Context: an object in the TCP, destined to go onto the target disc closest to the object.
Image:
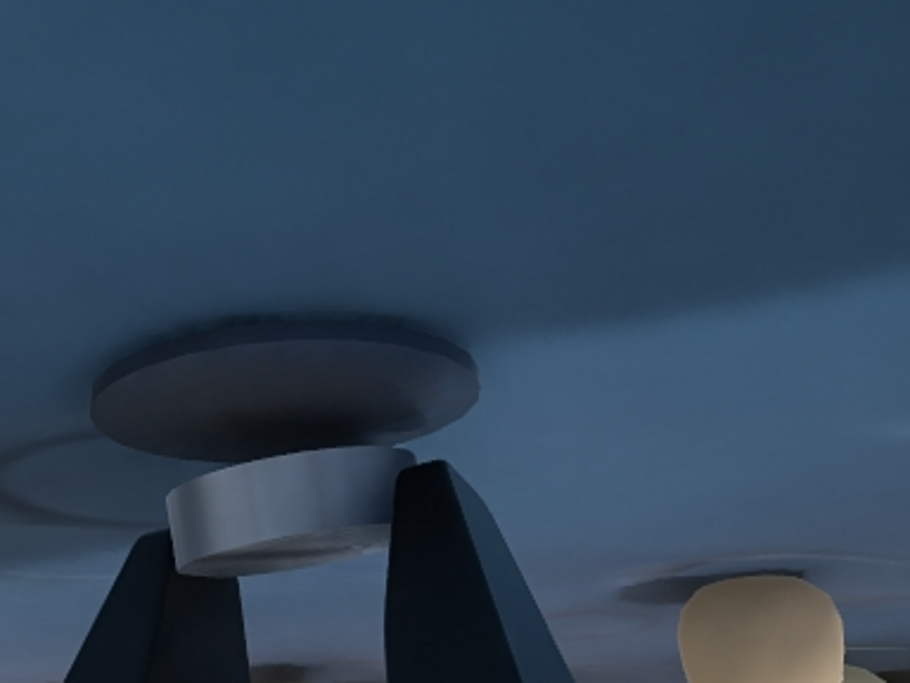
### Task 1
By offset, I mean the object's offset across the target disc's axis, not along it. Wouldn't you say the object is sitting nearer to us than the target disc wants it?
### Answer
No
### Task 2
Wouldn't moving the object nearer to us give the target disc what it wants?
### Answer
Yes
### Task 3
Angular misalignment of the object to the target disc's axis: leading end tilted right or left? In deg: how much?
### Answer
6 degrees left
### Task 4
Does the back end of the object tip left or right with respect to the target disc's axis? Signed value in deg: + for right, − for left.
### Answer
6
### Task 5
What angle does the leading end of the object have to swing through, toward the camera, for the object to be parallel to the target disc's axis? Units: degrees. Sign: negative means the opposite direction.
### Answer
-5
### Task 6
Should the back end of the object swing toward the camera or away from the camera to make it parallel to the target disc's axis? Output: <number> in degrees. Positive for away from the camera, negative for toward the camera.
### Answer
-5
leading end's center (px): [290, 479]
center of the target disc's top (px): [283, 409]
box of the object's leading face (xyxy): [165, 445, 415, 508]
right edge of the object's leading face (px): [415, 458]
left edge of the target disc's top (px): [90, 422]
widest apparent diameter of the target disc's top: 388 px
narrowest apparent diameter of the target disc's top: 122 px
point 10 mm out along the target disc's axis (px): [292, 535]
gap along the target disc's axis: 4.3 mm
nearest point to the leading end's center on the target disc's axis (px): [287, 463]
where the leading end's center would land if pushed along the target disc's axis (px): [287, 427]
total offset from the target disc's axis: 4.7 mm
